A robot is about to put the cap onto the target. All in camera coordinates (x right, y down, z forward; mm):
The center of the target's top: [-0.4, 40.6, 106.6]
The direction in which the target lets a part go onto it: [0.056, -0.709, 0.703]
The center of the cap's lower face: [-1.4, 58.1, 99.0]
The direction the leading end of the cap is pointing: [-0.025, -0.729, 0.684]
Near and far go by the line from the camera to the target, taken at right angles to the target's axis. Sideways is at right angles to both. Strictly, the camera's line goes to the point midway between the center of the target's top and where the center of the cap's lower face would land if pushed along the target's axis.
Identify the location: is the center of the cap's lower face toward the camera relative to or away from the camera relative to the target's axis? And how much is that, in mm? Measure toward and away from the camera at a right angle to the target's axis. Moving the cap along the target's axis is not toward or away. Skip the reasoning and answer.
Away, 6.9 mm
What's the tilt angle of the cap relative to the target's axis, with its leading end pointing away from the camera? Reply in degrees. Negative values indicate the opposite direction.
-1
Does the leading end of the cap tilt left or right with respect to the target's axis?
Left
